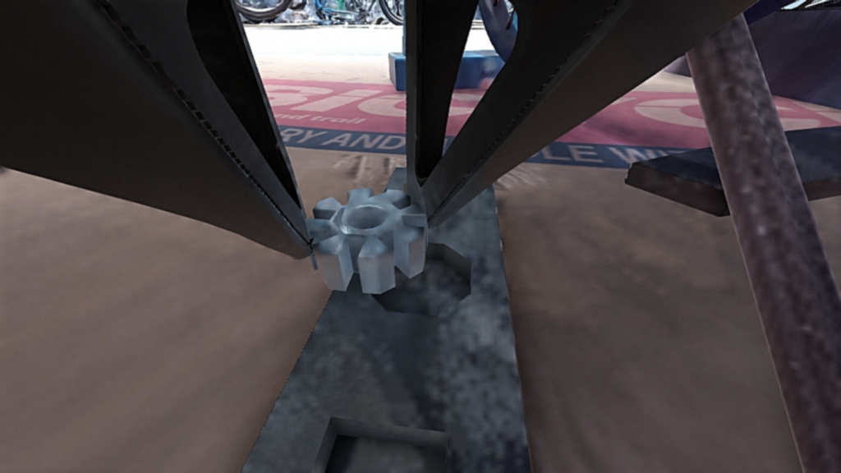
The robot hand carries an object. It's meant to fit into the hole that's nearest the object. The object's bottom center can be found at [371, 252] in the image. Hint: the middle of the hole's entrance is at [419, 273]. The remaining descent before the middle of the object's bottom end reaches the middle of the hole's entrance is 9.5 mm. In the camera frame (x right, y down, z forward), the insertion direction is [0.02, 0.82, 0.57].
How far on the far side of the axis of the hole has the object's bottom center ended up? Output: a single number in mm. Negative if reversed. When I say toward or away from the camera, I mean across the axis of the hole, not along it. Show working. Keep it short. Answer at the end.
Bottom at [371, 252], hole at [419, 273]
Gap along the axis ≈ 9.5 mm
Pushed straight in, it lands at [374, 278]
Its miss has a component of 1.2 px closer to the camera
Scale that way ≈ 2.24 px/mm
Offset = 1.2 / 2.24 = 0.5 mm
So: -0.5
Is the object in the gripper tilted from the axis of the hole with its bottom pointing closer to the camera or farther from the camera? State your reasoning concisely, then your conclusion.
Bottom at [371, 252]
10 mm back along its center line: [367, 222]
If it were straight, that would be at [366, 221]
The difference has a component of 0.9 px closer to the camera
At about 2.03 px/mm, that's 0.9 / 2.03 = 0.4 mm
Its tail end leans asin(0.4 / 10) = 2° that way, so its bottom points farther from the camera
So: Farther
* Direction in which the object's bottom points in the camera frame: [0.00, 0.80, 0.60]
